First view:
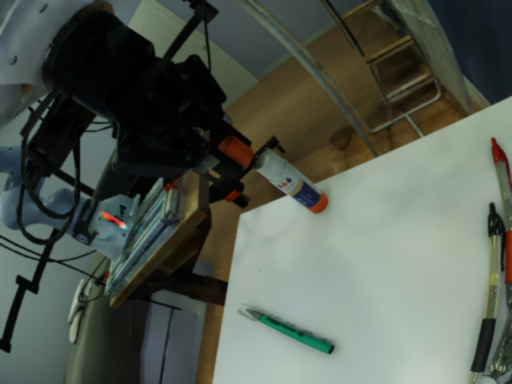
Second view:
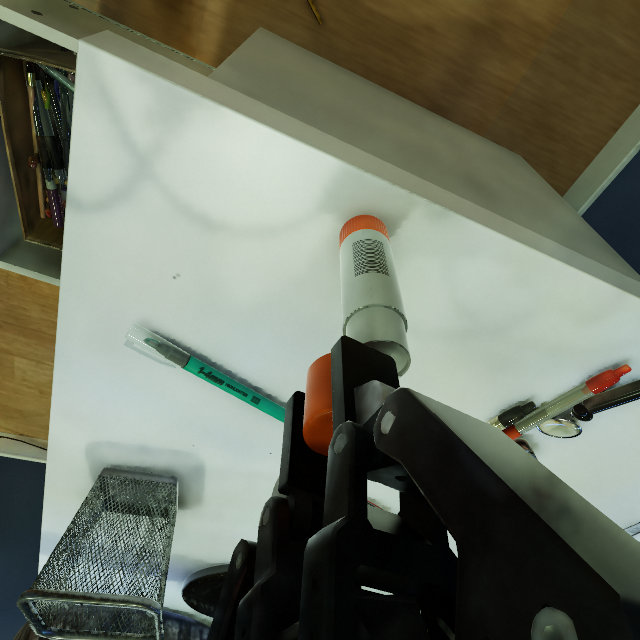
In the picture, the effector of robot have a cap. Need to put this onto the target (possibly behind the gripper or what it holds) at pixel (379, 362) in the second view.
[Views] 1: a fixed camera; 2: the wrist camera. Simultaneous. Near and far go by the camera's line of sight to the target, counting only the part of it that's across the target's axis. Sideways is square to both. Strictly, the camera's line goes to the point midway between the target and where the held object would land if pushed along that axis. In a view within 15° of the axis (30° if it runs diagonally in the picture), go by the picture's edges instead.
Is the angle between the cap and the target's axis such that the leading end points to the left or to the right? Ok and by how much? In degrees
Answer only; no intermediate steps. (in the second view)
Right, 1 deg
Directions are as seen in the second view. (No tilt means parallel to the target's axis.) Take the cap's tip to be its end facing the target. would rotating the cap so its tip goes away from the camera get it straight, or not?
no
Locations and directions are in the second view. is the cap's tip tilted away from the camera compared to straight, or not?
yes
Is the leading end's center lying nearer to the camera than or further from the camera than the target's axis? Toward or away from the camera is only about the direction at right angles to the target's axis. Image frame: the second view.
Nearer
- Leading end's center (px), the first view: (243, 161)
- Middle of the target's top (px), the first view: (261, 158)
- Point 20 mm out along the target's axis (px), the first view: (246, 146)
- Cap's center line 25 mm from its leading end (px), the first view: (223, 146)
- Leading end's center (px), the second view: (344, 378)
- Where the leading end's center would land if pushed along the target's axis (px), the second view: (343, 358)
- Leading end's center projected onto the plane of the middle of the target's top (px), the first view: (251, 166)
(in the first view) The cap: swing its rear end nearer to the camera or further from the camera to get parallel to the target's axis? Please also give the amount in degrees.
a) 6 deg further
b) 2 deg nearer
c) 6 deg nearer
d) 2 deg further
b
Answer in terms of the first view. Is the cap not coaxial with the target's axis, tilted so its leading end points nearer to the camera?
Yes
